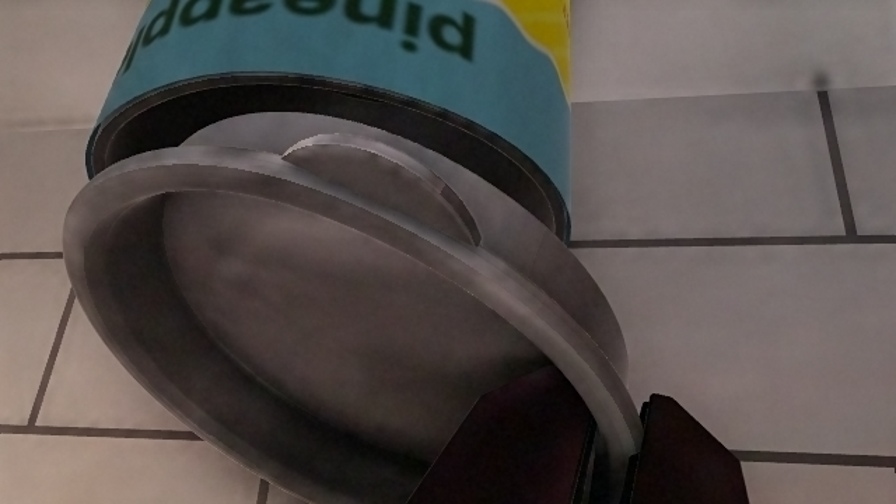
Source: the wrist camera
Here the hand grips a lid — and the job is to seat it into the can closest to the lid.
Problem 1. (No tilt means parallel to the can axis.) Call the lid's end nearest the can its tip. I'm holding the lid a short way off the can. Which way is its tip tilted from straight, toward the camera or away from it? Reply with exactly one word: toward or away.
away

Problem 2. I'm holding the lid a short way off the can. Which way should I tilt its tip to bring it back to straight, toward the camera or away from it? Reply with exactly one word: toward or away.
toward

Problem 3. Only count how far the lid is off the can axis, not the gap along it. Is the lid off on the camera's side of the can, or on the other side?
the camera's side

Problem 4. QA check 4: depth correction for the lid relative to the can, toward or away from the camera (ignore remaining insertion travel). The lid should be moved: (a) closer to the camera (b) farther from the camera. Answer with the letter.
b

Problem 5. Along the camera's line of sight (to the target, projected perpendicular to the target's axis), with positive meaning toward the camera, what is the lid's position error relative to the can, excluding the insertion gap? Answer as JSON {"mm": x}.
{"mm": 8.4}

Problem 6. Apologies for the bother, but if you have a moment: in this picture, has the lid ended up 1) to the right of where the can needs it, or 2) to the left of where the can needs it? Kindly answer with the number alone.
1

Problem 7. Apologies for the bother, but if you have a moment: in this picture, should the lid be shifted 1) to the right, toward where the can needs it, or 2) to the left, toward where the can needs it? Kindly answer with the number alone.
2

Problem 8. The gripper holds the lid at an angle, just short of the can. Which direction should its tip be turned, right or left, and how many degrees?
Left, 18 degrees

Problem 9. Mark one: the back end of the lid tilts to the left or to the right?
left
